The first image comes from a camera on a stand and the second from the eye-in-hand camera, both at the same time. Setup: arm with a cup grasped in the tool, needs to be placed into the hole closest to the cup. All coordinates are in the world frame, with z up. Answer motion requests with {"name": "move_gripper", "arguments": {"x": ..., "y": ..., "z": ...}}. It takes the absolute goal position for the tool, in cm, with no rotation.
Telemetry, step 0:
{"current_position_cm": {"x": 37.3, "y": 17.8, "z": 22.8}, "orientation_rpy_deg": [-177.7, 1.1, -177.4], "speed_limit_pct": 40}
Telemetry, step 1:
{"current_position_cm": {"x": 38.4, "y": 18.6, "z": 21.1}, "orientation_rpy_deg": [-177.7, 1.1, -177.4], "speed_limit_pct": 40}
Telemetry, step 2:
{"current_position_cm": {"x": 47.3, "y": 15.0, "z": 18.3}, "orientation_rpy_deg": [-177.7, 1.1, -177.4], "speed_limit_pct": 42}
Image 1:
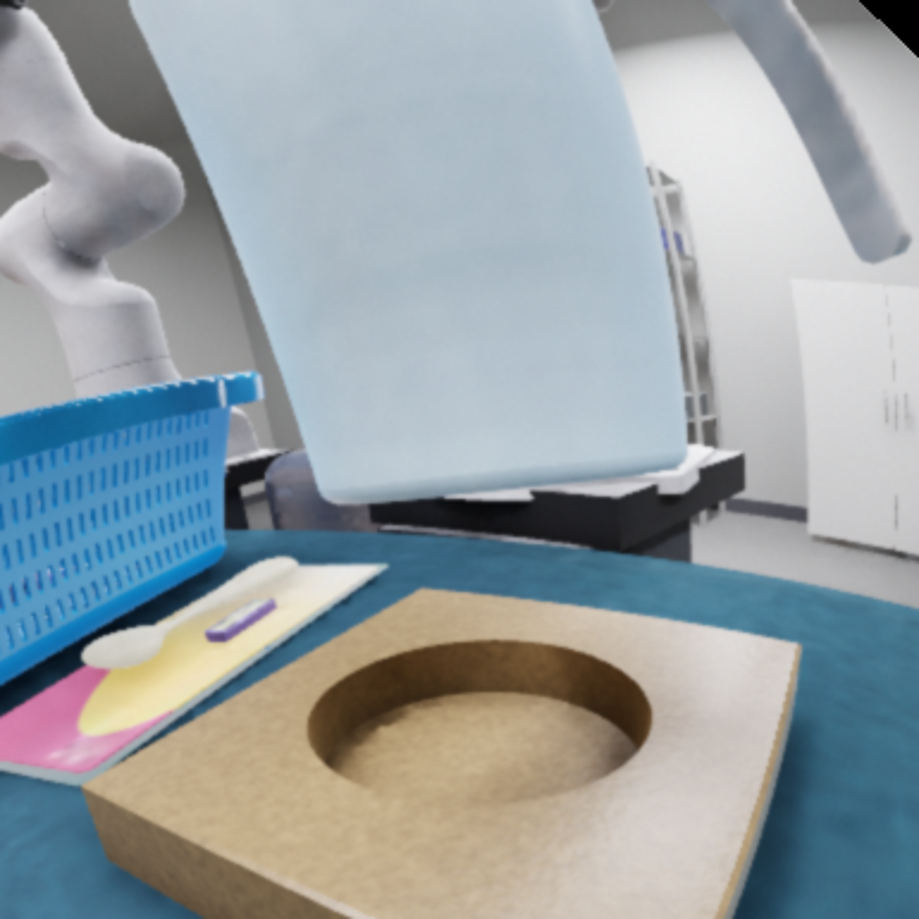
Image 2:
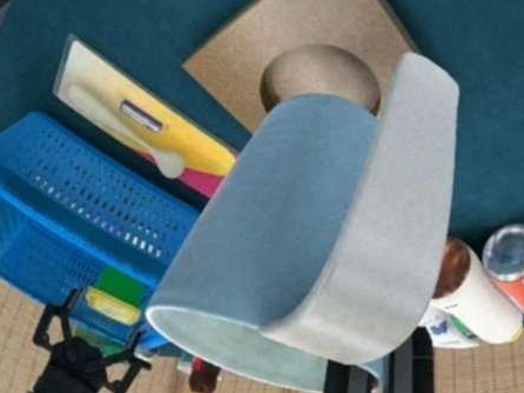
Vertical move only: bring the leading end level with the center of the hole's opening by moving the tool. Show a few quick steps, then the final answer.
Now at {"x": 47.3, "y": 15.0, "z": 18.3}
Move by {"x": 0.0, "y": 0.0, "z": -4.5}
x: 47.3 + 0.0 = 47.3
y: 15.0 + 0.0 = 15.0
z: 18.3 - 4.5 = 13.8
Answer: {"name": "move_gripper", "arguments": {"x": 47.3, "y": 15.0, "z": 13.8}}
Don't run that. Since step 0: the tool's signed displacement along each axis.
{"x": 10.0, "y": -2.8, "z": -4.5}
